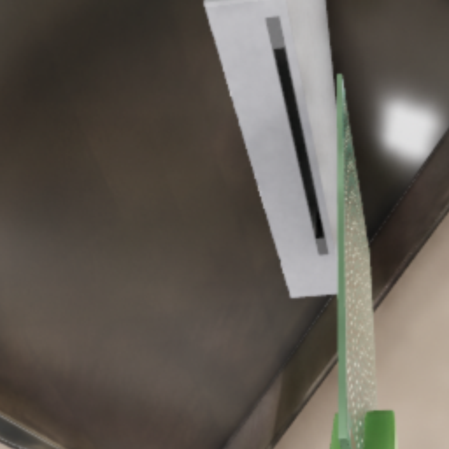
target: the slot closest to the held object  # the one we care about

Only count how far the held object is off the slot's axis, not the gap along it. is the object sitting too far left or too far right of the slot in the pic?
too far right
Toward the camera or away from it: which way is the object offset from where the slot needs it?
Away
